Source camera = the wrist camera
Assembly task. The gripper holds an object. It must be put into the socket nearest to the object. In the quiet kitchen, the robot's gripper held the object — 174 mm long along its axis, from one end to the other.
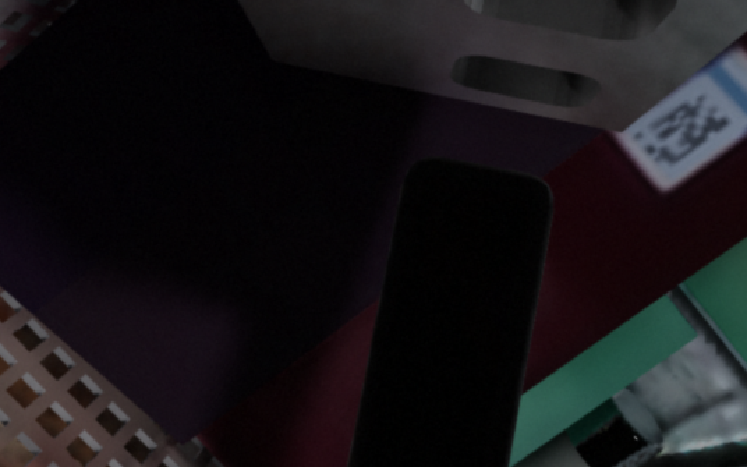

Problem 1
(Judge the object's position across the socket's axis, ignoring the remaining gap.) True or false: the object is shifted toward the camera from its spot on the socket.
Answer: True

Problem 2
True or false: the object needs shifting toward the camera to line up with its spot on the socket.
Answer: False

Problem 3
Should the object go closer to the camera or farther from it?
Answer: Farther

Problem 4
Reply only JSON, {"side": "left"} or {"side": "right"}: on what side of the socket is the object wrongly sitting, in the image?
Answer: {"side": "left"}
